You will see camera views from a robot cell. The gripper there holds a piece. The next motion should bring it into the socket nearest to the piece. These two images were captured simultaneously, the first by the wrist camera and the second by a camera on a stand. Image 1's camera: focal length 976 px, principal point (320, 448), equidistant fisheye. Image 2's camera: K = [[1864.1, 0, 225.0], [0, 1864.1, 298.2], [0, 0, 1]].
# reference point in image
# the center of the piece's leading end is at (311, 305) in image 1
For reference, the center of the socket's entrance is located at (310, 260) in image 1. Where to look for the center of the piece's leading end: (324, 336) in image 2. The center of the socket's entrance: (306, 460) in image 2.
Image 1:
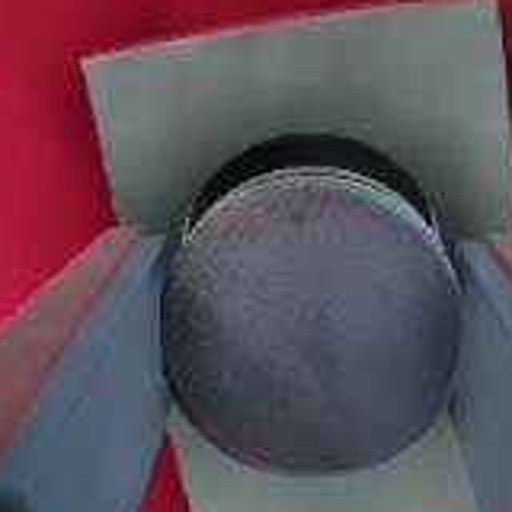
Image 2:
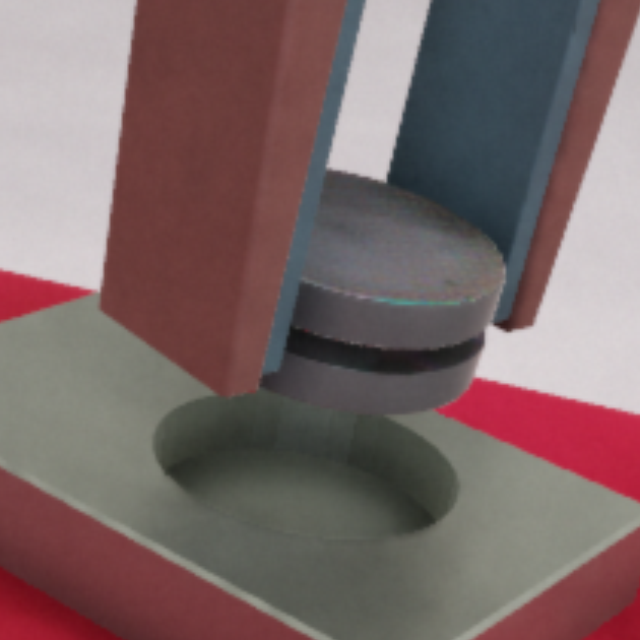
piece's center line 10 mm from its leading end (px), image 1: (311, 330)
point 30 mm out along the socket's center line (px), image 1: (313, 353)
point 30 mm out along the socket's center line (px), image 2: (352, 205)
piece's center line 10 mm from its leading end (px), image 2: (347, 253)
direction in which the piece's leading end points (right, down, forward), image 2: [-0.22, 0.88, 0.43]
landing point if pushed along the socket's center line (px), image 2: (302, 457)
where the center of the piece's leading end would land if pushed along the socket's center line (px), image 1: (310, 265)
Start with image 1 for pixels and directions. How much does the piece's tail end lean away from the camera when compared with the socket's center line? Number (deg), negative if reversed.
-6
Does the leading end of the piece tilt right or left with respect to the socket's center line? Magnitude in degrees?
right, 1°
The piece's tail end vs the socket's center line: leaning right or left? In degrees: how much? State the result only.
left, 1°
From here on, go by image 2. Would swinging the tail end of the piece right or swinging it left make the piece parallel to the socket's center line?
left
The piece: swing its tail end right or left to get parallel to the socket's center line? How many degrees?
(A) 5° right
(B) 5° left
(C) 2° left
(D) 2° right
B
